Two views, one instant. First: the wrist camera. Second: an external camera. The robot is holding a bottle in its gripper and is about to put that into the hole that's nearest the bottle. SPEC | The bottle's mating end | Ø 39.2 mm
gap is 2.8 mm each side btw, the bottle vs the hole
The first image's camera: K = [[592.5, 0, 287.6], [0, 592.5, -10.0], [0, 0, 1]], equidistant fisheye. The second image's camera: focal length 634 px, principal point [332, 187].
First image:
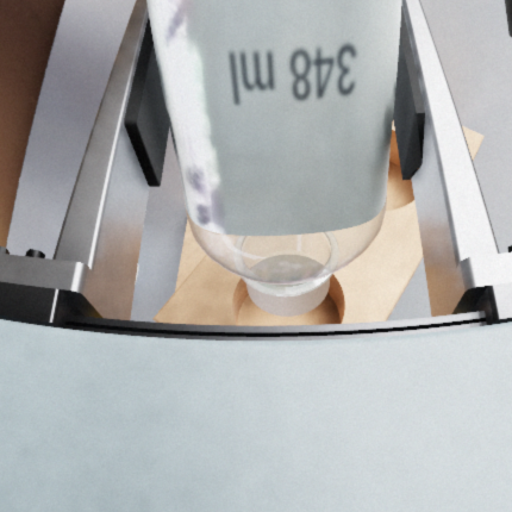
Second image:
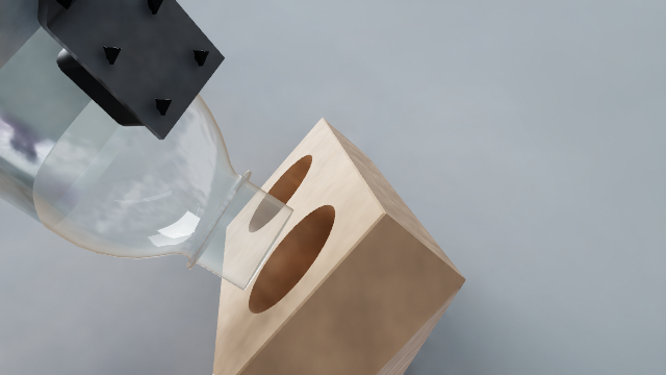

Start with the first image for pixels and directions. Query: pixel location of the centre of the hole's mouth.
[288, 304]

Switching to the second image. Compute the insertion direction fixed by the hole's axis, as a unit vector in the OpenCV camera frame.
[0.74, 0.61, 0.28]

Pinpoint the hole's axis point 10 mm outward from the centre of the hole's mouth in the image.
[268, 239]

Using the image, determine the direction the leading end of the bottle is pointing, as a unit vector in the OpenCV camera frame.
[0.85, 0.53, 0.07]

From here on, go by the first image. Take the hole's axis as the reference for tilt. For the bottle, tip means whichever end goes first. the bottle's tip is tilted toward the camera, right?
yes

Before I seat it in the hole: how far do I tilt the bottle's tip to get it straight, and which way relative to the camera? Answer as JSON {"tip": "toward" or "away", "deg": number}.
{"tip": "away", "deg": 14}

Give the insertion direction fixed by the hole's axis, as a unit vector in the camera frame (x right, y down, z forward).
[0.01, 0.74, 0.67]

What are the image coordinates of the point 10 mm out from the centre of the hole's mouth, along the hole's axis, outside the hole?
[288, 296]

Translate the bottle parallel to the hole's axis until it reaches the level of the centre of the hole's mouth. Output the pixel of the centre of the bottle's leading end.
[288, 286]

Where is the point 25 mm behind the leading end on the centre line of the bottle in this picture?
[285, 245]

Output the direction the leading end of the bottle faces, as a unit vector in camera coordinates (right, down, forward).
[0.03, 0.88, 0.47]

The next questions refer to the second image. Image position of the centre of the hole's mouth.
[290, 257]

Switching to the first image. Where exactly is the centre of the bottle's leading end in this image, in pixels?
[288, 282]

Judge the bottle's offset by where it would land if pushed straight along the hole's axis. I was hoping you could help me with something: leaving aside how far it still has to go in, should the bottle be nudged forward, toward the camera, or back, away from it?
forward

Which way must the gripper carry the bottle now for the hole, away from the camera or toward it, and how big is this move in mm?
Toward the camera, 8 mm.

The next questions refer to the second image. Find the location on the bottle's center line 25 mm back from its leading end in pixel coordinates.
[207, 211]

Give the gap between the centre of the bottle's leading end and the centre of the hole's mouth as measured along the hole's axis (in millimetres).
6

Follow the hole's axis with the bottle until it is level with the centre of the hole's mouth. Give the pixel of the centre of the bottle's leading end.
[281, 259]

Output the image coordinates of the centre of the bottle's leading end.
[269, 249]
